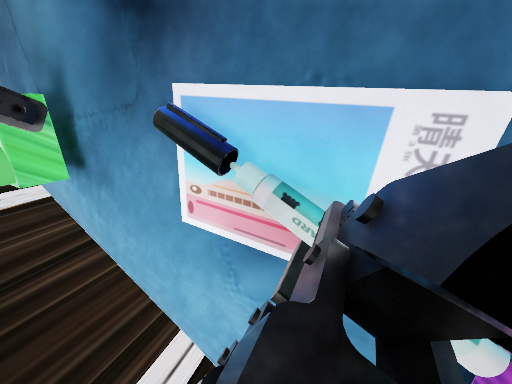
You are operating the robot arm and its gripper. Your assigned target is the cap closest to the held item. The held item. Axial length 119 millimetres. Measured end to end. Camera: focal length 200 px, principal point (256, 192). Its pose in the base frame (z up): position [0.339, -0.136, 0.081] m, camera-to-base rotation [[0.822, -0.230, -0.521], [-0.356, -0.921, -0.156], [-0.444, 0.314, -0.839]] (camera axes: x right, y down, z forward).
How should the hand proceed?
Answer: Swing the held item's rear end 2.3 degrees up in the image and 2.2 degrees away from the camera, pivoting on its leading end. Then guide it straight in.
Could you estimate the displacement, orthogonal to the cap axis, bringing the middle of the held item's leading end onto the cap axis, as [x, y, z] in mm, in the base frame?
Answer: [-0.1, -0.1, 0.3]
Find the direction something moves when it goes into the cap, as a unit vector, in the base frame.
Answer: [-0.64, 0.77, 0.00]
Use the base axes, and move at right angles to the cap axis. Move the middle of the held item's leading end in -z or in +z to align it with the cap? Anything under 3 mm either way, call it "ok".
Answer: ok
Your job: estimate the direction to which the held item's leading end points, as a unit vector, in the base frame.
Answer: [-0.63, 0.78, -0.05]
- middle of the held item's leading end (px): (230, 163)
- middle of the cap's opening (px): (228, 162)
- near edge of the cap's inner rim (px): (223, 159)
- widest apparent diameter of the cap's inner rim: 28 px
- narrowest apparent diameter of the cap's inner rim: 11 px
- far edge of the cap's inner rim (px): (233, 165)
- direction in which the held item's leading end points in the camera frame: [-0.77, -0.59, 0.25]
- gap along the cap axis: 0.11 cm
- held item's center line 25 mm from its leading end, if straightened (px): (272, 191)
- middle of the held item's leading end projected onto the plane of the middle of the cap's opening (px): (229, 162)
